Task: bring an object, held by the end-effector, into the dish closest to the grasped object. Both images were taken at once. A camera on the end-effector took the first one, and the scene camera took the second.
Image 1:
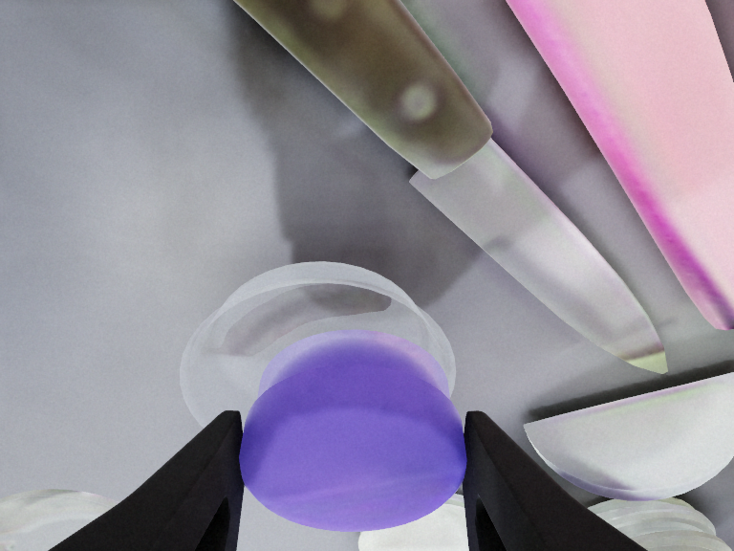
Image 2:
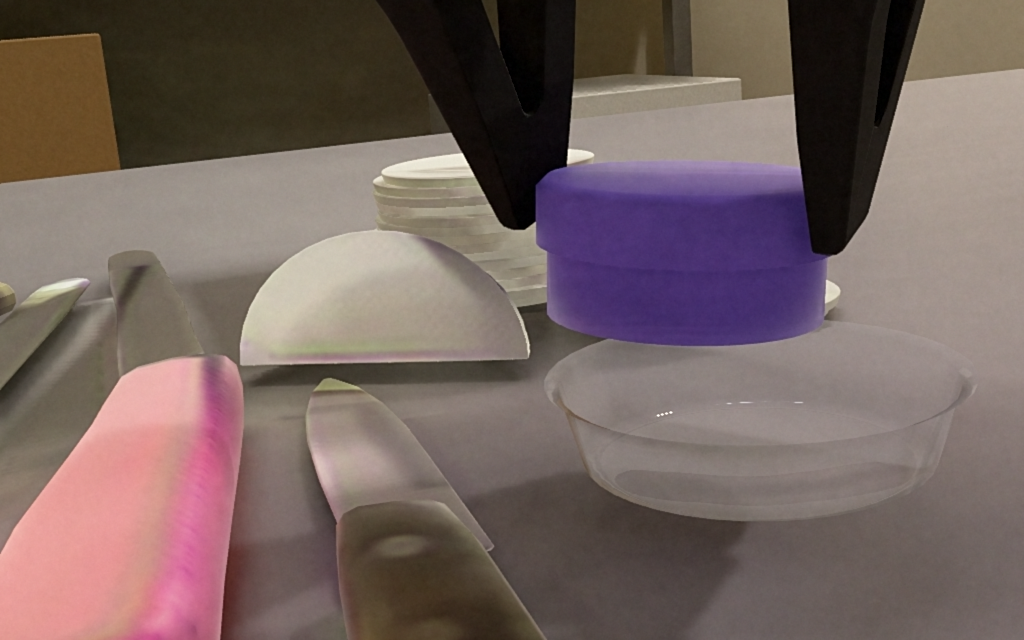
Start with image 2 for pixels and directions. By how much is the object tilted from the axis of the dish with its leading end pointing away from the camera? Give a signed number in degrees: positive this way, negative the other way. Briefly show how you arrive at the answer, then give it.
Leading end at (683, 311)
10 mm back along its center line: (685, 239)
If it were straight, that would be at (680, 240)
The difference has a component of 0.3 px away from the camera
At about 1.41 px/mm, that's 0.3 / 1.41 = 0.2 mm
Its back end leans asin(0.2 / 10) = 1° that way, so its leading end points toward the camera
Answer: -1
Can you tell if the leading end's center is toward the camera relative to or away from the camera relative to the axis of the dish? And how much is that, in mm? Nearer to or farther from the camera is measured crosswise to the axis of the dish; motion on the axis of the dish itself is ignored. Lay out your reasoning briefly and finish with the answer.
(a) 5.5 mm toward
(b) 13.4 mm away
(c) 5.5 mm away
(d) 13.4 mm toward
Image 2: leading end at (683, 311), dish at (754, 373)
Image 1: leading end at (354, 395), dish at (319, 384)
Let g be the gap along the axis, d the offset away from image 2's camera, and s the offset to the right in image 2
s ≈ -9.5 mm
In image 2 it looks 8.7 mm out along the axis: 0.96 g + 0.3 d + 0.01 s = 8.7
In image 1 it looks 2.2 mm out along the axis: 0.74 g + 0.63 d + 0.25 s = 2.2
Solving: g = 10.9 mm, d = -5.5 mm
Answer: a
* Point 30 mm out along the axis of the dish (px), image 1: (320, 507)
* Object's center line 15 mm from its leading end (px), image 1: (353, 460)
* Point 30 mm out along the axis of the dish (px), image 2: (748, 163)
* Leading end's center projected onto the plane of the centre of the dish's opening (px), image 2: (686, 386)
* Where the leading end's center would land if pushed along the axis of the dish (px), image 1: (351, 356)
